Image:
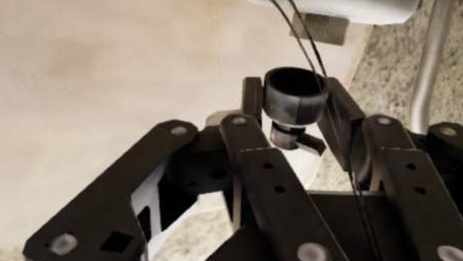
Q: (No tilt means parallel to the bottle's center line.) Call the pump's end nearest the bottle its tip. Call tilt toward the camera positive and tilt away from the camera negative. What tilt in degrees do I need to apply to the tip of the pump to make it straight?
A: -23°
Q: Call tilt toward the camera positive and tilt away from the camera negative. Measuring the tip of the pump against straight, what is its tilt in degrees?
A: +23°
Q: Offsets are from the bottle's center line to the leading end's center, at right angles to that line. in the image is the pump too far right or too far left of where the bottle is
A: too far left
